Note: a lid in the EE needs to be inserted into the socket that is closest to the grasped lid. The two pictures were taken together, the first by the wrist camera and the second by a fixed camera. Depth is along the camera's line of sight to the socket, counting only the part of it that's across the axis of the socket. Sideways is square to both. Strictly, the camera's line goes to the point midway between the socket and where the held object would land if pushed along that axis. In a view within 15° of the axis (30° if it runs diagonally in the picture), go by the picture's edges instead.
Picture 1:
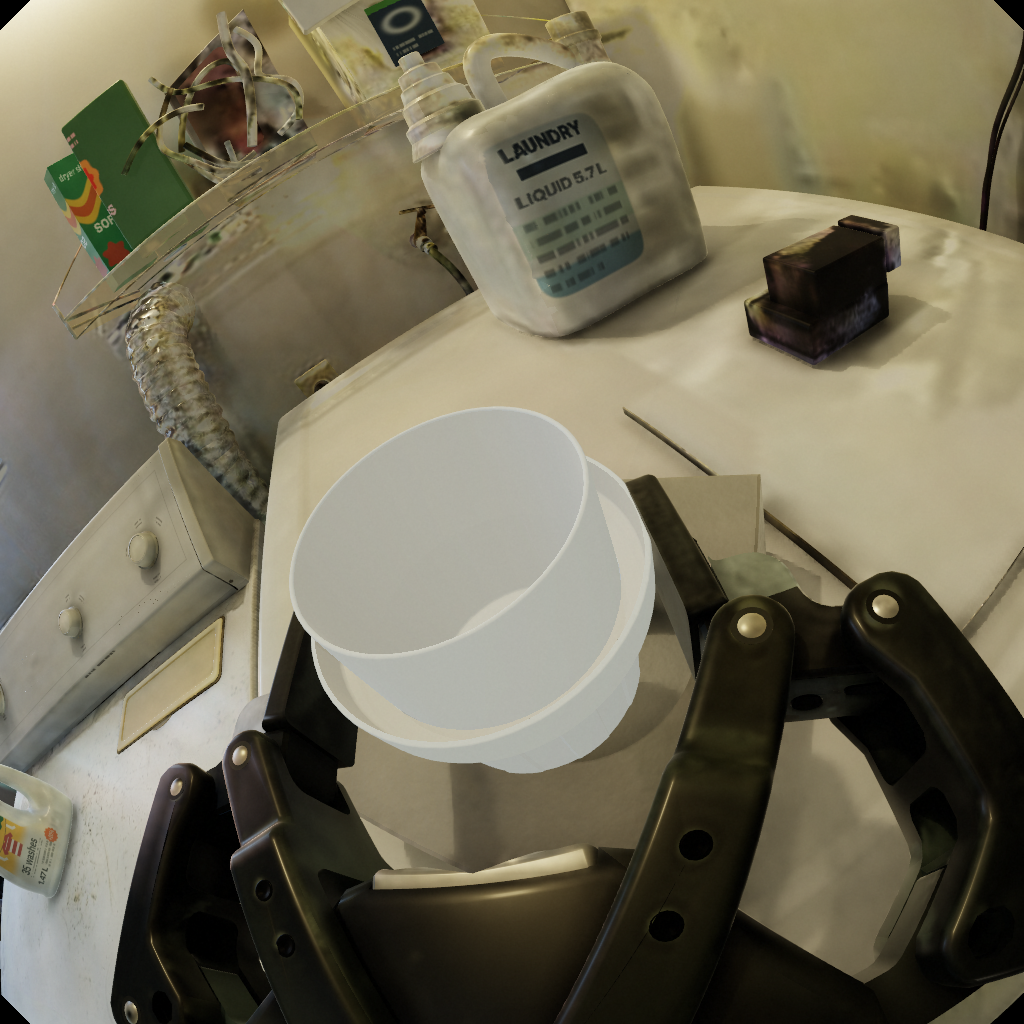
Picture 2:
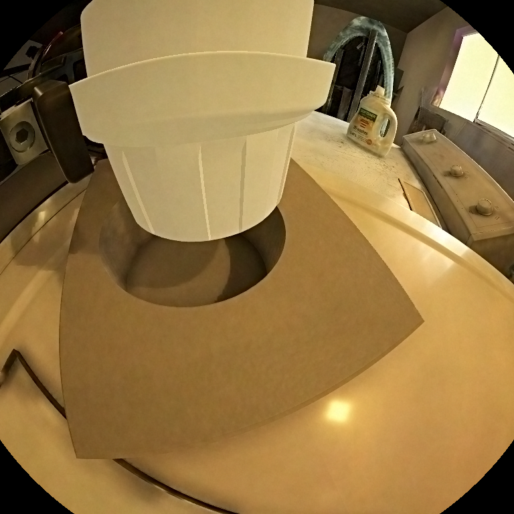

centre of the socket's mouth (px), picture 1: [577, 646]
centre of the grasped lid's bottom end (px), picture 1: [533, 671]
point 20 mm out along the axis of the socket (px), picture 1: [551, 610]
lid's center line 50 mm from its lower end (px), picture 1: [457, 560]
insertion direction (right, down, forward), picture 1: [0.42, 0.66, 0.63]
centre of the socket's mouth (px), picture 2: [190, 217]
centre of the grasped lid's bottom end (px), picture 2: [204, 184]
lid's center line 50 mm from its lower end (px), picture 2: [196, 45]
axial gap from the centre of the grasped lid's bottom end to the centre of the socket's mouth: 5.5 mm
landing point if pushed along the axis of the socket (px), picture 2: [204, 196]
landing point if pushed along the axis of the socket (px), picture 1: [540, 679]
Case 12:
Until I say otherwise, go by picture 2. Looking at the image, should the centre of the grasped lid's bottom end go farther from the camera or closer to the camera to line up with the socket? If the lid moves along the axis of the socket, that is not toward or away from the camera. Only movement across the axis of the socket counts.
closer
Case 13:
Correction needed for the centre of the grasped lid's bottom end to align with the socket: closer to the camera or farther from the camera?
closer
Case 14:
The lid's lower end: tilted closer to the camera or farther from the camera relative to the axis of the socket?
farther
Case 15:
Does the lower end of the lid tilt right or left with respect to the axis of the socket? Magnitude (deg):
right, 5 degrees
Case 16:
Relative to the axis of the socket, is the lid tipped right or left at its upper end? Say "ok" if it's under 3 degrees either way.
left
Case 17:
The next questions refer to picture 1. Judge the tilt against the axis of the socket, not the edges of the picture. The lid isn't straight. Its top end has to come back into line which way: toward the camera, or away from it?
away
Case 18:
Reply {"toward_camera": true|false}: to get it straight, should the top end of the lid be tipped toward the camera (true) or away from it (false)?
{"toward_camera": false}
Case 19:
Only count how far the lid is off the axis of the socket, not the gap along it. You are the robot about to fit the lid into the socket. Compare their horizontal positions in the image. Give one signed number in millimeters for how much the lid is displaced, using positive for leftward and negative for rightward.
+13.6 mm
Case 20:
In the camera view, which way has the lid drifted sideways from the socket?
To the left
